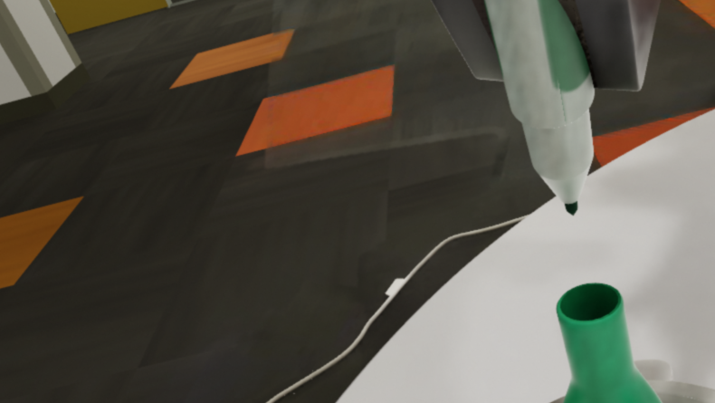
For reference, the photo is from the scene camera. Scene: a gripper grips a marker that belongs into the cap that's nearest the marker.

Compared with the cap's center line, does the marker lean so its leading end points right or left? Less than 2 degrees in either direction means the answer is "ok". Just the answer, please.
ok
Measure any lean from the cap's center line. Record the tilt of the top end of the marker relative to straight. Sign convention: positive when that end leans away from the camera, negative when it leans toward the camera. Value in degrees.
-24°
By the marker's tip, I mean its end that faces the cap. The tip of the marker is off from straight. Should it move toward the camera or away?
toward
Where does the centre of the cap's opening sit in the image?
(588, 302)
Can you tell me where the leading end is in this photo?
(573, 215)
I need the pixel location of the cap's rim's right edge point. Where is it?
(618, 296)
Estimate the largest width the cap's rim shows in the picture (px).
59
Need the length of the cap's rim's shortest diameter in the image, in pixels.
35
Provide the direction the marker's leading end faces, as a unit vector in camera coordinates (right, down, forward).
[0.22, 0.51, 0.83]
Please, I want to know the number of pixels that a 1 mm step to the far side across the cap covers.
3.8
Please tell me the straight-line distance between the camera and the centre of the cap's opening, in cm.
12.0 cm
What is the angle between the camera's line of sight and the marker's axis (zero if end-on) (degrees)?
36
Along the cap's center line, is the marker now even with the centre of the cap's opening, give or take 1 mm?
no
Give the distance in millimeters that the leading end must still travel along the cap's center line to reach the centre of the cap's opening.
16 mm
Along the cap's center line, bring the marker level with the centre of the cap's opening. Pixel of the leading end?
(590, 300)
